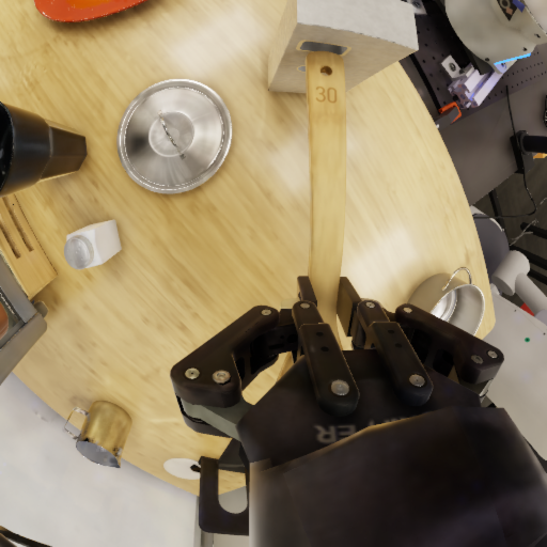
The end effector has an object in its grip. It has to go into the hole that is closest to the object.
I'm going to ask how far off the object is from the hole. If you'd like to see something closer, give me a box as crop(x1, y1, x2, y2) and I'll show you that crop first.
crop(260, 10, 430, 180)
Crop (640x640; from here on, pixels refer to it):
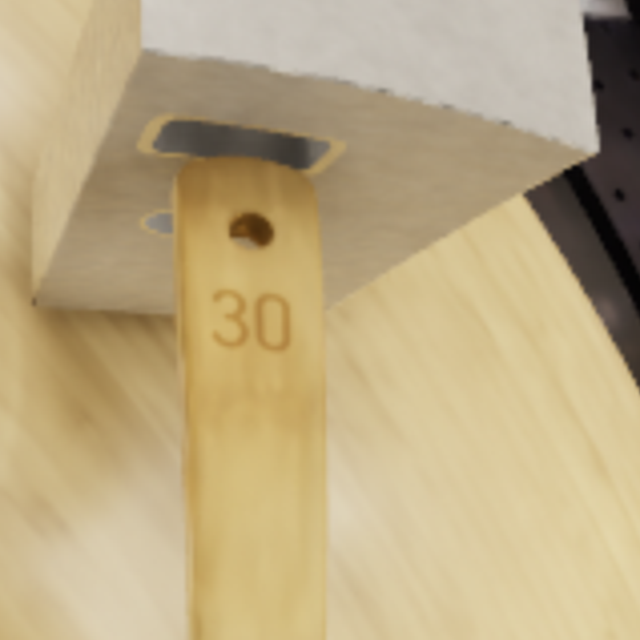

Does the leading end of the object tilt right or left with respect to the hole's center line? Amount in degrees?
Left, 1°

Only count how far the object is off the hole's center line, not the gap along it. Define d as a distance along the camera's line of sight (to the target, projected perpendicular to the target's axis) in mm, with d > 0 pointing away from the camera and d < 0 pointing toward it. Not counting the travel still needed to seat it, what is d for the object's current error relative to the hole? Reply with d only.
3.8

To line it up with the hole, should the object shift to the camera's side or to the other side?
the camera's side

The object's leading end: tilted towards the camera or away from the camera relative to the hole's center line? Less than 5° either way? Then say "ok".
Away

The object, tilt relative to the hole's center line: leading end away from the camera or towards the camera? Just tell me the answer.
Away

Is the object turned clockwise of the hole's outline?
No.

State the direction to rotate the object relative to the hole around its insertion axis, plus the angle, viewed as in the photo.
clockwise, 7°
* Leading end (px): (241,165)
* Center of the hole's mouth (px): (241,144)
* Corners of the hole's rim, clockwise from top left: (167,117), (336,142), (306,172), (148,151)
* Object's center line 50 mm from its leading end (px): (251,412)
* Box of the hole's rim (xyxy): [148, 117, 336, 172]
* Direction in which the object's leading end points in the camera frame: [0.01, -0.98, -0.22]
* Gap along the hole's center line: 2.5 mm
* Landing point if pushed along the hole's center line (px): (241,153)
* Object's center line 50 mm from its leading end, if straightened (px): (245,423)
